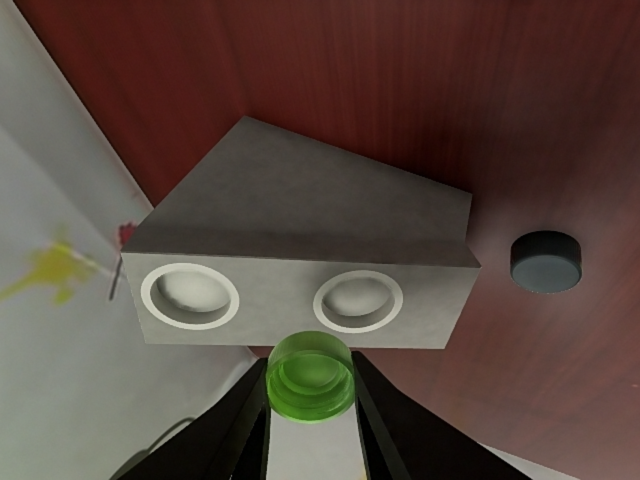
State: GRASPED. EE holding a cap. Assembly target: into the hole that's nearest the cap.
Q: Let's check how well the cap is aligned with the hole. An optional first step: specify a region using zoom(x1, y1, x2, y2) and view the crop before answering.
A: zoom(190, 180, 450, 440)
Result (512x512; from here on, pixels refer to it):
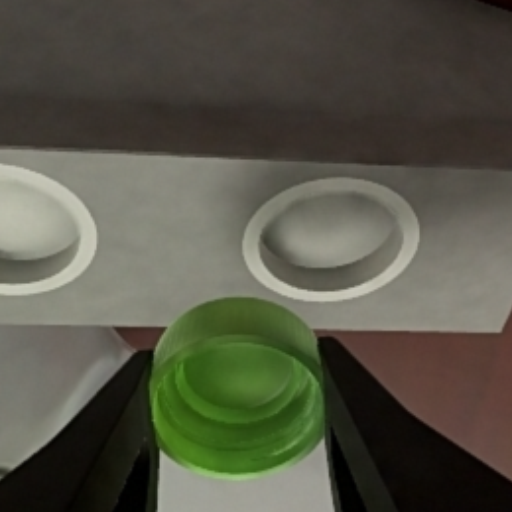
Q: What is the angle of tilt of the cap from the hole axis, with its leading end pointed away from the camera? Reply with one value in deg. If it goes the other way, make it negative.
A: 15
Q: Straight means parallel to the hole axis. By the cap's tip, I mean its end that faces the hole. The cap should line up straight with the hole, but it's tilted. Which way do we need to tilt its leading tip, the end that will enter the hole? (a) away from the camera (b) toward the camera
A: b
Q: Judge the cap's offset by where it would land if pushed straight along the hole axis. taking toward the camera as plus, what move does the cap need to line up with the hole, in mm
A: -3.1 mm
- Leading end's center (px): [238, 360]
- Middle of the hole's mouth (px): [331, 244]
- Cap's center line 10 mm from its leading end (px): [239, 400]
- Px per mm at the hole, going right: 4.5
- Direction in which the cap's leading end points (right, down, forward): [-0.04, -0.33, 0.94]
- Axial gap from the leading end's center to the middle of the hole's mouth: 29.5 mm
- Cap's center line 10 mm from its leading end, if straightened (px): [240, 410]
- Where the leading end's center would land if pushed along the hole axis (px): [233, 245]
